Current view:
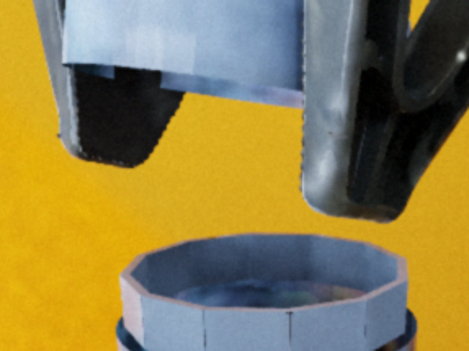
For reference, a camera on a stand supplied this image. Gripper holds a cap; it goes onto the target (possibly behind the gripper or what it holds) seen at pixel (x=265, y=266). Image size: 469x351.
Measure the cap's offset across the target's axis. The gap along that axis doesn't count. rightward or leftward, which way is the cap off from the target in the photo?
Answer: leftward

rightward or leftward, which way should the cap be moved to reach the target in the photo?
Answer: rightward

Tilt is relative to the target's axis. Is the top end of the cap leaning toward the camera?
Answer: No

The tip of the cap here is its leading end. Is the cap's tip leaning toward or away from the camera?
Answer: It's leaning toward the camera.

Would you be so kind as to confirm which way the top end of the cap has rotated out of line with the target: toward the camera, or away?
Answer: Away

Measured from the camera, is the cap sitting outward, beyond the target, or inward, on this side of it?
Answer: Inward

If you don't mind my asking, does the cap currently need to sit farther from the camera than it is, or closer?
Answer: farther

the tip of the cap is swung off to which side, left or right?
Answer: left

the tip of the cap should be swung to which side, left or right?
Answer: right

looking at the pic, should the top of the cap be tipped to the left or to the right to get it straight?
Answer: left
